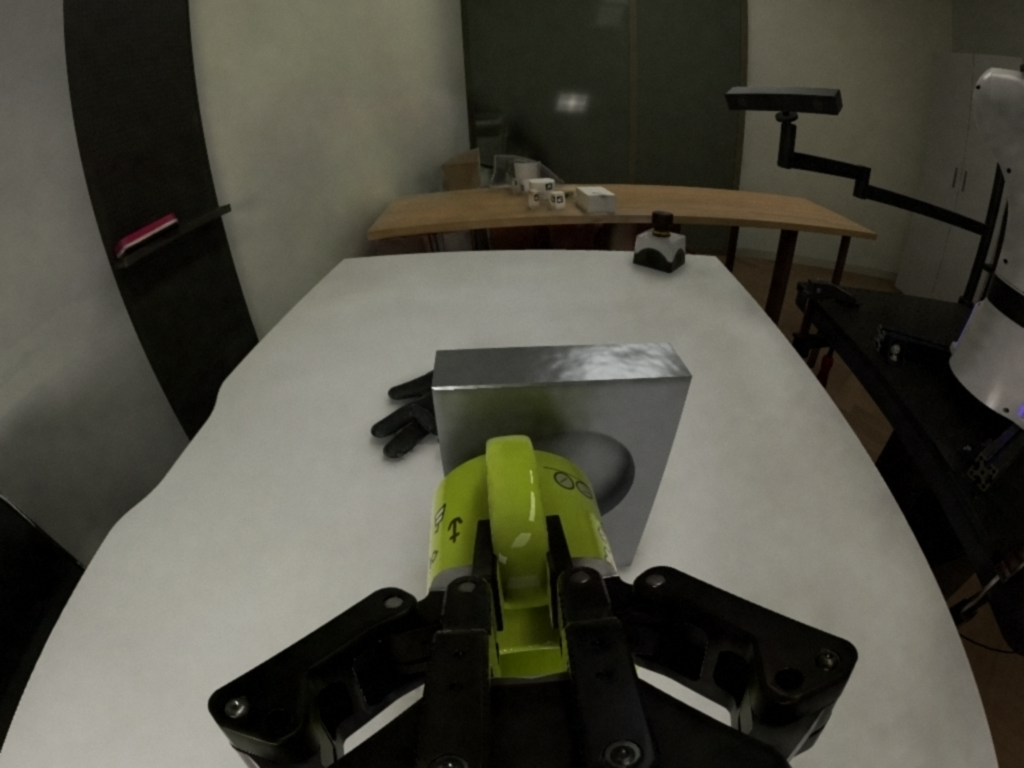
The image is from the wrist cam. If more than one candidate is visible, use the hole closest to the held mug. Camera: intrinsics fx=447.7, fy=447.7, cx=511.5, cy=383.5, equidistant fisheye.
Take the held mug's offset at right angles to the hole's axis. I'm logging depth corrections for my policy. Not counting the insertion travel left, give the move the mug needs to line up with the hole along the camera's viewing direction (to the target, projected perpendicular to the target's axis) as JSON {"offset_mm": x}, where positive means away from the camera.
{"offset_mm": 10.7}
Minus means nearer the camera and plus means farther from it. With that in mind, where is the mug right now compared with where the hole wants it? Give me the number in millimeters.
-10.7 mm
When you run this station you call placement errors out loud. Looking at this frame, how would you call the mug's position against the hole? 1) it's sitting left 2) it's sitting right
1
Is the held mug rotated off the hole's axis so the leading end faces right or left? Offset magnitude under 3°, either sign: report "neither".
neither
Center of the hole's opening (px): (562, 486)
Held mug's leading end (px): (513, 507)
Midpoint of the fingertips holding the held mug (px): (521, 541)
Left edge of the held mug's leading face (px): (434, 517)
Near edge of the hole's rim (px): (556, 430)
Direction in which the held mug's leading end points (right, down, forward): [-0.08, -0.56, 0.83]
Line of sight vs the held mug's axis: 50°
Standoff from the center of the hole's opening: 1.88 cm
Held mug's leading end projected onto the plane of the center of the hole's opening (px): (511, 481)
